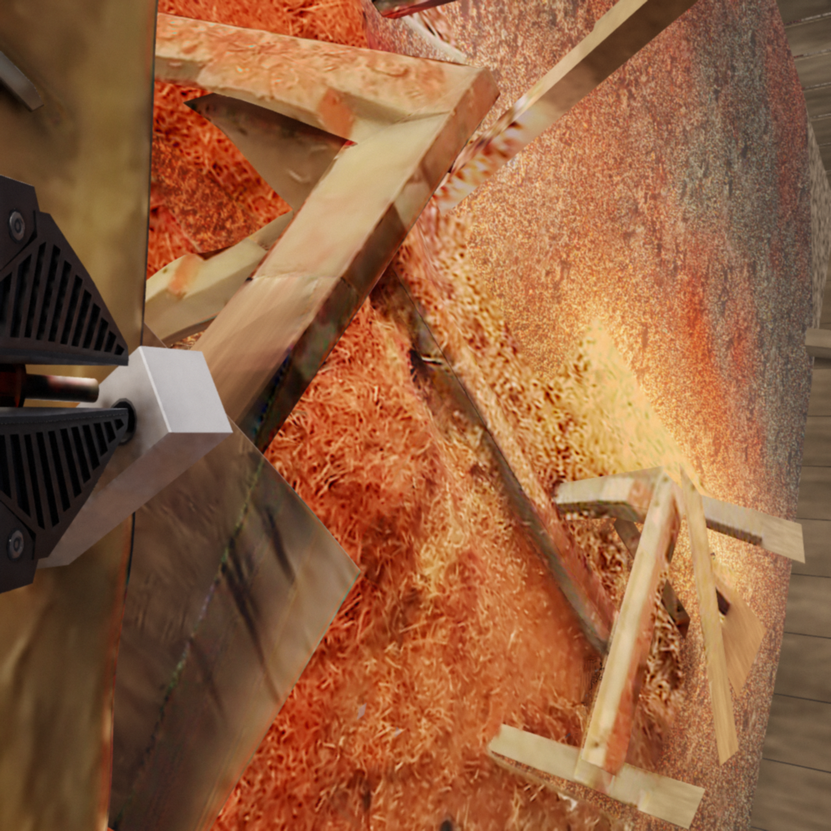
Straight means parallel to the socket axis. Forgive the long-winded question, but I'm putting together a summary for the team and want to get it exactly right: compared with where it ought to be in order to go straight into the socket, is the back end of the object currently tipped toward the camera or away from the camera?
Away

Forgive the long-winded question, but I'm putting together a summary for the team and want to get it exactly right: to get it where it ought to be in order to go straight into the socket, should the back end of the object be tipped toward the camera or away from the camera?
Toward

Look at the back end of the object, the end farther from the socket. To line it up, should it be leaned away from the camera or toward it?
Toward it

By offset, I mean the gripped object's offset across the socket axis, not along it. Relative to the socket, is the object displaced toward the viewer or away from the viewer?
Away from the viewer

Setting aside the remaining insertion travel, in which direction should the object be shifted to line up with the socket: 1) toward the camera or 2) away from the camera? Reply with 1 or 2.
1

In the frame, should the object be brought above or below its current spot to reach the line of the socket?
Below

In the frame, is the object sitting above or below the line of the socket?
Above
